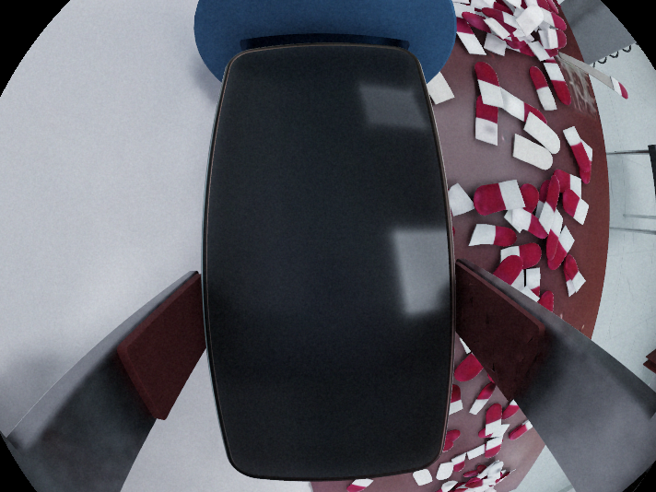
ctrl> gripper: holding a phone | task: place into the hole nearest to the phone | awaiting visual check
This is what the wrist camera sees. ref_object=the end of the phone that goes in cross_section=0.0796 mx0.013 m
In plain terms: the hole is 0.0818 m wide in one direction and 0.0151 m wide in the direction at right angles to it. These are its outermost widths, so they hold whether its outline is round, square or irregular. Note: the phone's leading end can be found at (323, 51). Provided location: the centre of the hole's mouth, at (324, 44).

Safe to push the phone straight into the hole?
Not yet. Move the phone 8.4 mm to the far side. Then push it straight in.

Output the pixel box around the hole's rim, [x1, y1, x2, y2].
[238, 40, 411, 61]

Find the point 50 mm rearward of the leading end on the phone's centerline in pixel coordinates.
(324, 144)

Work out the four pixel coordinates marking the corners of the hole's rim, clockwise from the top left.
(238, 40), (411, 41), (403, 61), (245, 60)

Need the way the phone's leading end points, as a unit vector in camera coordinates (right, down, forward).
[-0.03, -1.00, 0.04]

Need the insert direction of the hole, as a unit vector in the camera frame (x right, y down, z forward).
[0.00, -1.00, 0.06]

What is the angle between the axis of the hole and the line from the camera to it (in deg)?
38°

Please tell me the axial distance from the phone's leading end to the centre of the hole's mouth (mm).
15.7 mm

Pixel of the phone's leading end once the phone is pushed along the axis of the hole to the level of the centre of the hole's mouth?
(323, 32)
